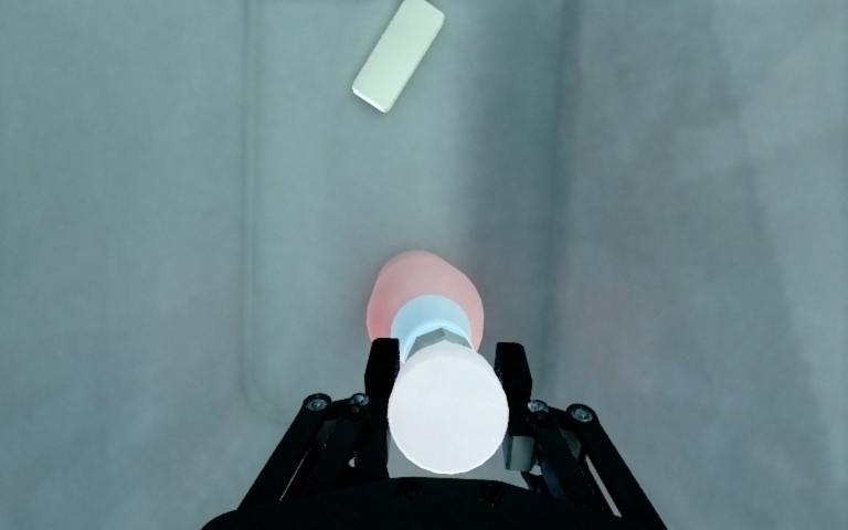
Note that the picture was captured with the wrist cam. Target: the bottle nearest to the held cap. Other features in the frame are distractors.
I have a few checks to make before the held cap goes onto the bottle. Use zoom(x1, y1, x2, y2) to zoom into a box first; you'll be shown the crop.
zoom(320, 260, 540, 480)
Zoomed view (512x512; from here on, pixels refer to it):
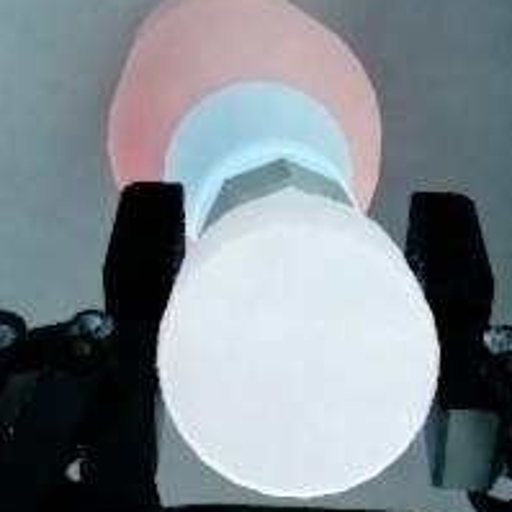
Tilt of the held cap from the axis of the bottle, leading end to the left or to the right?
right
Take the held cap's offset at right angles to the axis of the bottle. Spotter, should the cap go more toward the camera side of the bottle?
No
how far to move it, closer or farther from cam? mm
farther, 1 mm
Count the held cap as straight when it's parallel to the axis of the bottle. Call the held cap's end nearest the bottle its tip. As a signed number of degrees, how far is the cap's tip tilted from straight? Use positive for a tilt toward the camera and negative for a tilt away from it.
-5.9°
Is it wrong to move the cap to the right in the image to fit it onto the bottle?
No
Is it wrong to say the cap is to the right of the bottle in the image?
Yes
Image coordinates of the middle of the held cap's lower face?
[294, 317]
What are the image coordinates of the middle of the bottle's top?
[287, 262]
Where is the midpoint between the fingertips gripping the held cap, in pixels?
[294, 256]
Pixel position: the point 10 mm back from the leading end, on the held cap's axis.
[296, 342]
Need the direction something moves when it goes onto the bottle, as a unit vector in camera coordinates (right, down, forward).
[-0.06, -0.07, 1.00]
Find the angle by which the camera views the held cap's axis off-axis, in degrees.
15.2
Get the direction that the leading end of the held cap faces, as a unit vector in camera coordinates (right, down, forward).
[0.03, 0.01, 1.00]
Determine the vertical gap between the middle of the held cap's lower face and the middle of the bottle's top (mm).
24
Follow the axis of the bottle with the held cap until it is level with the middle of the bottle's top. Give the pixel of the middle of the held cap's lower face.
[276, 259]
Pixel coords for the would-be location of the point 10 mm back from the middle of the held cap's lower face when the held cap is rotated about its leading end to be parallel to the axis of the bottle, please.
[304, 349]
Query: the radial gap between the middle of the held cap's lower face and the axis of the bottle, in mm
2
